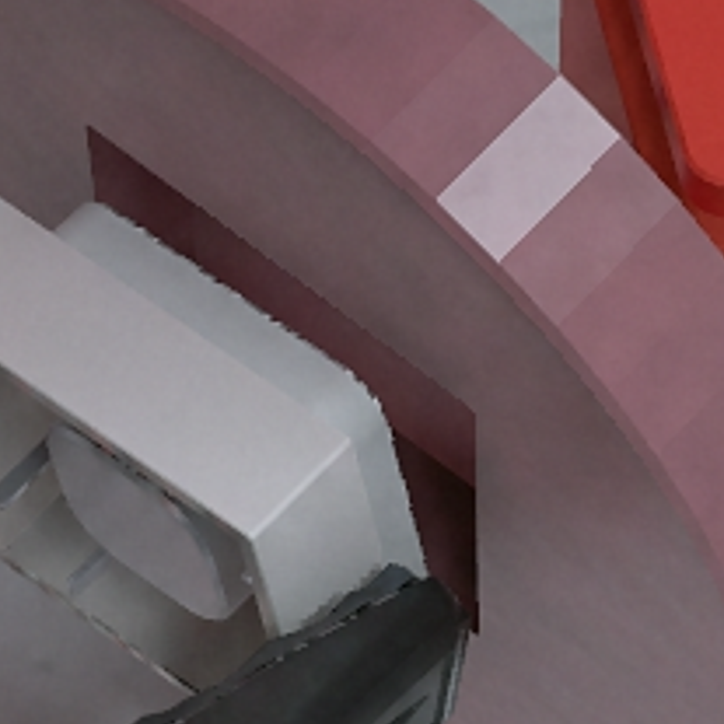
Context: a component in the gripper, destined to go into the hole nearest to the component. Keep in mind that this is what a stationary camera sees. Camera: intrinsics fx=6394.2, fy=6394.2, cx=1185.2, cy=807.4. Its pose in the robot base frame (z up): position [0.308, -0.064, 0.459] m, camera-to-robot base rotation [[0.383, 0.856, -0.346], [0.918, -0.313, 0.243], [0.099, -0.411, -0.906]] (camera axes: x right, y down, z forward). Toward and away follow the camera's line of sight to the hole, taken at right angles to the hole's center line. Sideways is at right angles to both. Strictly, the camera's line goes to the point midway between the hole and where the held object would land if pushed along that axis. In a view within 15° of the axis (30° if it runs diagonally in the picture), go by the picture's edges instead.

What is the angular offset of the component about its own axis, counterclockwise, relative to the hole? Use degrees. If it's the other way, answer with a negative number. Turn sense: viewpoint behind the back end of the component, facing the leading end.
9
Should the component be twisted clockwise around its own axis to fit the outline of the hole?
yes
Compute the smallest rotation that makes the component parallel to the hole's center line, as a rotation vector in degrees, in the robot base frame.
[0, 0, 1]
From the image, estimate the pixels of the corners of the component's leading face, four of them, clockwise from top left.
[76, 180], [383, 390], [442, 615], [151, 412]
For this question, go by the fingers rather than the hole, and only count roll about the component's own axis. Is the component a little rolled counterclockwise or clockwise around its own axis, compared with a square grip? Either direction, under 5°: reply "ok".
counterclockwise
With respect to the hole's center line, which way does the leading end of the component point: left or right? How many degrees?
right, 1°
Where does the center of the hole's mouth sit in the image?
[287, 386]
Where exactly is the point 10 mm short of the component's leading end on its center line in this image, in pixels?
[159, 503]
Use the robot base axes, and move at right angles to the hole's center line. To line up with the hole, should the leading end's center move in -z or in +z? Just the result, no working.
-z
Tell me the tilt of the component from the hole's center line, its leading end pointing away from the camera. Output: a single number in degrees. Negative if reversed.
-1
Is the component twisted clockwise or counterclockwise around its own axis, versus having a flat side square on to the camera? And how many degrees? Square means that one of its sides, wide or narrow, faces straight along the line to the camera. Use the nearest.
counterclockwise, 31°
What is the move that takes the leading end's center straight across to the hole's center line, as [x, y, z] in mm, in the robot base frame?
[-0.1, 0.0, -1.5]
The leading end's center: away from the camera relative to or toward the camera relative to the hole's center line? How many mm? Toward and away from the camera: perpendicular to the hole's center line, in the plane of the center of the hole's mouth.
toward, 1.5 mm
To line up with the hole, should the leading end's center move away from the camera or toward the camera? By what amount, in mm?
away, 1.5 mm
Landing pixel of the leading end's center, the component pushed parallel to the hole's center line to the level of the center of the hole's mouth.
[287, 376]
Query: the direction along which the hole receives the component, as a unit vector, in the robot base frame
[-0.50, 0.87, 0.00]
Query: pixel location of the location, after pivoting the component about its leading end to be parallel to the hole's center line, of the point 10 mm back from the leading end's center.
[161, 504]
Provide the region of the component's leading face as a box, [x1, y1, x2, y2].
[76, 180, 442, 615]
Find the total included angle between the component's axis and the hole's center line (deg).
1°
